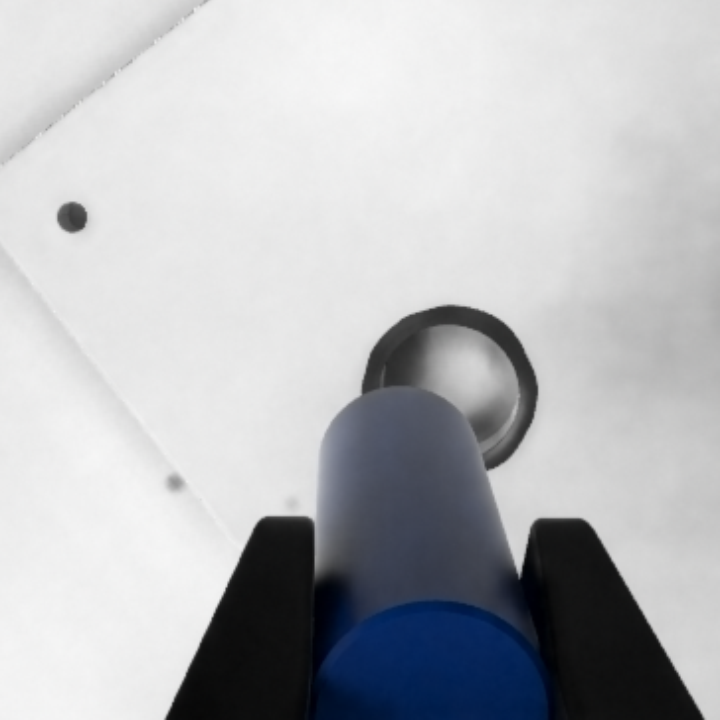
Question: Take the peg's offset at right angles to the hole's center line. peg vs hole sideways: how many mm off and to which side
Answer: 3.5 mm, left
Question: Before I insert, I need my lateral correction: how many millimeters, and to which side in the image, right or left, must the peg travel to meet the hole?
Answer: 3.5 mm, right
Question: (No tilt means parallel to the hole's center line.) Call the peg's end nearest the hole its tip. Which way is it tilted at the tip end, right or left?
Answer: left
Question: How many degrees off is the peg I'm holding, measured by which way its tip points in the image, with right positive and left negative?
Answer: -7°
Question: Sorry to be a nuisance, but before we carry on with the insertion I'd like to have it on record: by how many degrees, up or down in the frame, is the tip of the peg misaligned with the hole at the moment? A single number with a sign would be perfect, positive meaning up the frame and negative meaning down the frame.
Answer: +5°
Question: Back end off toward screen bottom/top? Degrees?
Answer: Toward screen bottom, 5°
